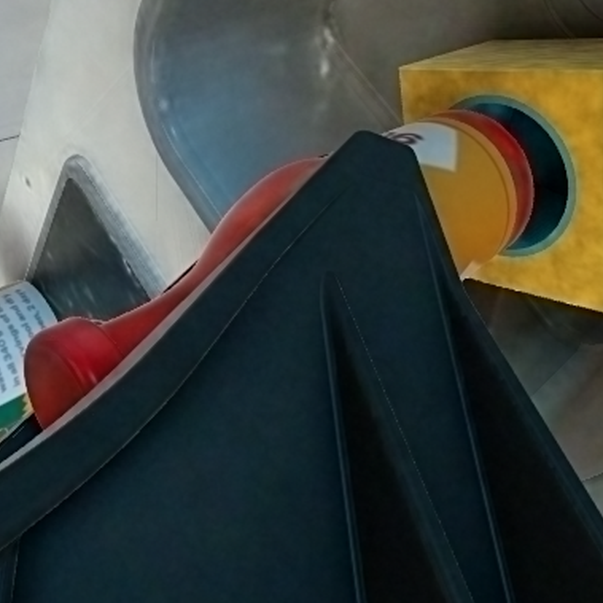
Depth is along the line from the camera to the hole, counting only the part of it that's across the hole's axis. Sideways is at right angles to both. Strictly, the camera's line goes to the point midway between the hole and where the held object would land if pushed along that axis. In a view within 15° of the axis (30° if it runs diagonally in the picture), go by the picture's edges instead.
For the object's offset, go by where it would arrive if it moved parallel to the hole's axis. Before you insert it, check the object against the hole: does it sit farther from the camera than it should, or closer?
Farther
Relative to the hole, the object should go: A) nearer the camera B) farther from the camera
A
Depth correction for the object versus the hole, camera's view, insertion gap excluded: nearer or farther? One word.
nearer
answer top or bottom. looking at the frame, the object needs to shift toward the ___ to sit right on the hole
bottom
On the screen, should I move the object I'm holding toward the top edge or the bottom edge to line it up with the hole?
bottom
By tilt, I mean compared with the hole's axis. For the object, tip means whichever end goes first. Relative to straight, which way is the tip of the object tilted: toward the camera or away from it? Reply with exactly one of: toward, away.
away
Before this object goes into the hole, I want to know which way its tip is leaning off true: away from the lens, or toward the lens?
Away from the lens
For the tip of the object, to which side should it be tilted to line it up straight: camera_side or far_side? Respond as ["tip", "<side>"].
["tip", "camera_side"]
